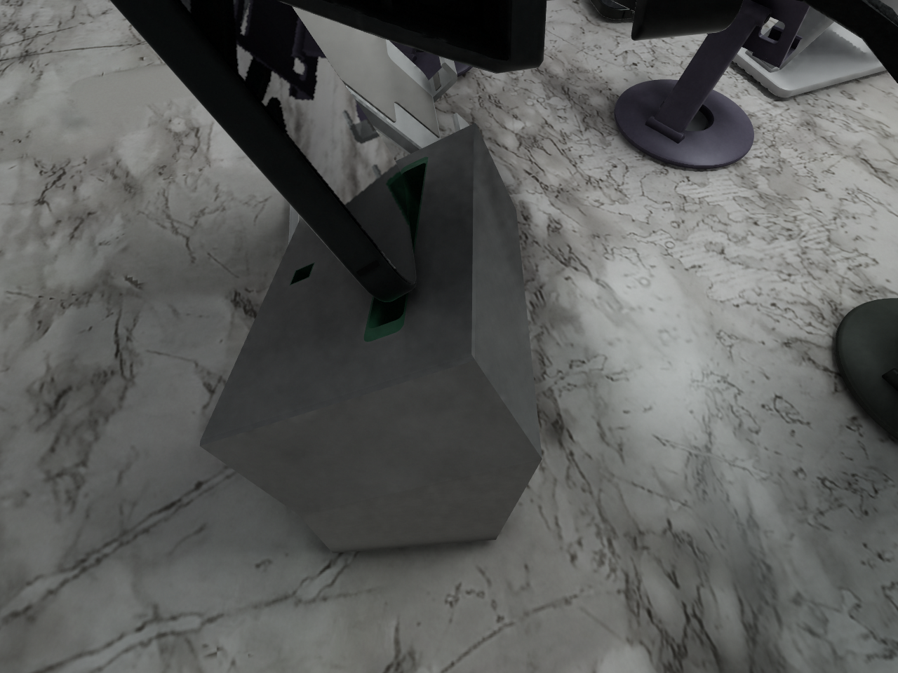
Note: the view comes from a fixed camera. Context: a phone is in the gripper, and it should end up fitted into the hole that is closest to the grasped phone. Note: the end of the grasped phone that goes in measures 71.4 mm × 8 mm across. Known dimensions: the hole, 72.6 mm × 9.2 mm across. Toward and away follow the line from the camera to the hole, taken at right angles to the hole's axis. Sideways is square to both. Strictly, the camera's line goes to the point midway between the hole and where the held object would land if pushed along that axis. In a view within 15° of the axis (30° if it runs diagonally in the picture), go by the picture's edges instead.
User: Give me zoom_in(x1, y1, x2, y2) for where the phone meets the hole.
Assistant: zoom_in(120, 0, 620, 500)
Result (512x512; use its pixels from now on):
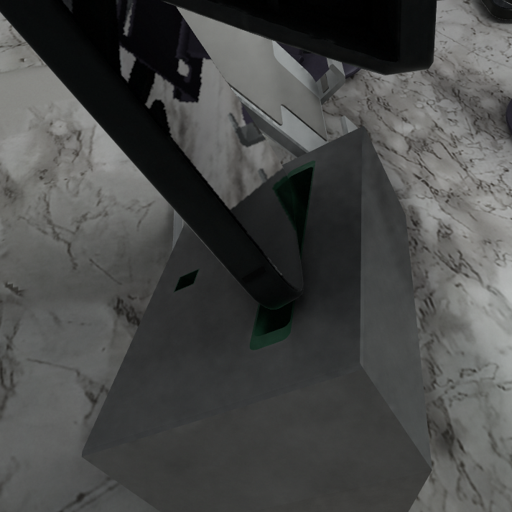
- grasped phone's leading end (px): x=286, y=238
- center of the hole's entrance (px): x=288, y=236
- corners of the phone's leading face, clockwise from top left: x=270, y=196, x=292, y=183, x=308, y=298, x=278, y=315
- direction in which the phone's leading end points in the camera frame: [0.50, 0.62, 0.61]
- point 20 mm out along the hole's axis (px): x=245, y=171
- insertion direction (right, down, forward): [0.45, 0.65, 0.61]

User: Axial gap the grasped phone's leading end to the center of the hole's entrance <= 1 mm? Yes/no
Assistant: yes
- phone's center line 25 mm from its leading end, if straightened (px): x=230, y=154
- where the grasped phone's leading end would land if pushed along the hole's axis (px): x=287, y=240

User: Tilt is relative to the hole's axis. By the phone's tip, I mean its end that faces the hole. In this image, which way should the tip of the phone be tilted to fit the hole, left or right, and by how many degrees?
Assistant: Left, 3 degrees

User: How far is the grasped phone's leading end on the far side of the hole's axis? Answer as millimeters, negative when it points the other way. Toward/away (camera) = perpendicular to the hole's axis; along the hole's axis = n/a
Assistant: -2

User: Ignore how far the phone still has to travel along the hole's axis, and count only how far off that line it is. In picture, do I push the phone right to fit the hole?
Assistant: Yes

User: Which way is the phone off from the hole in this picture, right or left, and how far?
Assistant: Left, 1 mm

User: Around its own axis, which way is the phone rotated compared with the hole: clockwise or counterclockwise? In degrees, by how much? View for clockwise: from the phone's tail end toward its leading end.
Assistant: 10° counterclockwise

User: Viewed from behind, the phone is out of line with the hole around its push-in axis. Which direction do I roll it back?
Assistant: Clockwise
